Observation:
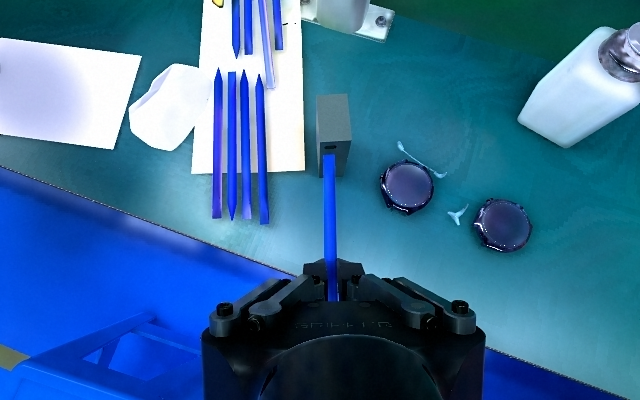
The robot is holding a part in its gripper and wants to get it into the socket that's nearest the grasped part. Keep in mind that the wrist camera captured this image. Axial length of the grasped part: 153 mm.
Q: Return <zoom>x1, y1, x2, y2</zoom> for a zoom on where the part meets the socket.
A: <zoom>270, 100, 370, 200</zoom>
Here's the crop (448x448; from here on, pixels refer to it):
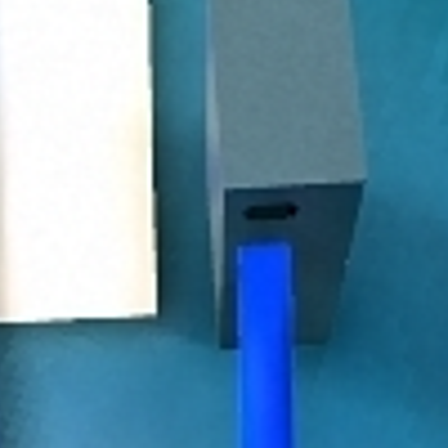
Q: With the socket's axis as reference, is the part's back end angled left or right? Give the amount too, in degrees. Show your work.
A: Leading end at (264,245)
30 mm back along its center line: (267,421)
If it were straight, that would be at (279,425)
The difference has a component of 11.8 px left
At about 6.48 px/mm, that's 11.8 / 6.48 = 1.8 mm
Its back end leans asin(1.8 / 30) = 3° that way, so its leading end points right
Answer: 3° left
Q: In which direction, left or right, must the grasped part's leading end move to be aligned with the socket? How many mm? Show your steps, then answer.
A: Leading end at (264,245), socket at (270,212)
Gap along the axis ≈ 8.4 mm
Pushed straight in, it lands at (260,197)
Its miss has a component of 8.7 px left
Scale that way ≈ 6.13 px/mm
Offset = 8.7 / 6.13 = 1.4 mm
Answer: 1.4 mm right
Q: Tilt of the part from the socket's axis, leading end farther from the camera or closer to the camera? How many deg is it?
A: 5° farther
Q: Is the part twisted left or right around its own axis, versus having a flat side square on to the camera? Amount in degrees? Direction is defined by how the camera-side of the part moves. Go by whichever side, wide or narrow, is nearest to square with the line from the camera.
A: Can't tell exactly from this view: somewhere between 11° left and 29° right. I'd look again from closer, or from another side.
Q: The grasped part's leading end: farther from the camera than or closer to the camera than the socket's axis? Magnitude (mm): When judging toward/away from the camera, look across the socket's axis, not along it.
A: 6.3 mm closer
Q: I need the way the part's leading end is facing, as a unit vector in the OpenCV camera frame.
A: [0.00, -0.94, 0.33]
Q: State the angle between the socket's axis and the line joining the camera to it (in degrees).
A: 67
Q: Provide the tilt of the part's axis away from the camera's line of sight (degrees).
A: 63
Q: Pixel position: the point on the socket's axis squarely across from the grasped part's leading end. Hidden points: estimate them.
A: (274,259)
